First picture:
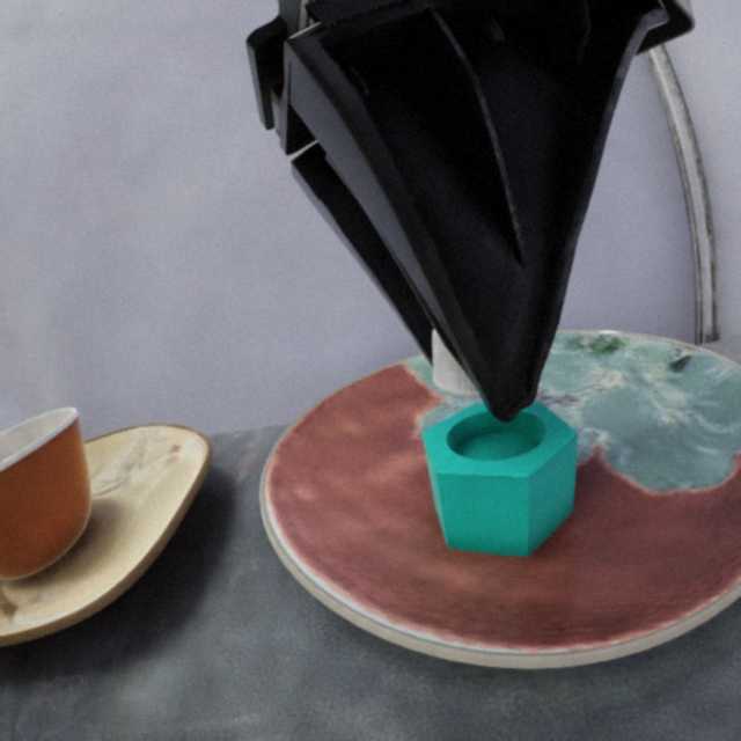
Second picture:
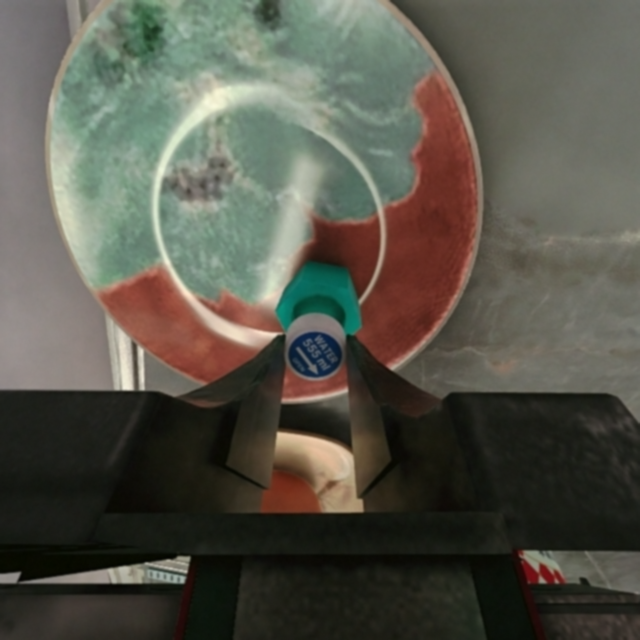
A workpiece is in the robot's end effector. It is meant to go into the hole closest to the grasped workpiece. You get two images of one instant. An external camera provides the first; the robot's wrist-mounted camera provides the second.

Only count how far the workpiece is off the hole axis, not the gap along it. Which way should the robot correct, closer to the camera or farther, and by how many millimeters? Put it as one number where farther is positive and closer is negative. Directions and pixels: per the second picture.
-1.5 mm

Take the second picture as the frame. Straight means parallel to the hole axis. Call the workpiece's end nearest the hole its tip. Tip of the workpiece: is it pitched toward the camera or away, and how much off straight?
Away, 6.6°

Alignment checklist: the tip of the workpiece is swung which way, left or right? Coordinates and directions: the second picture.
left

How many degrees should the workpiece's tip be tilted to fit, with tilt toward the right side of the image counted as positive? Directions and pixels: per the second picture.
3.1°

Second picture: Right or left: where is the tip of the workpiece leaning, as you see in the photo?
left
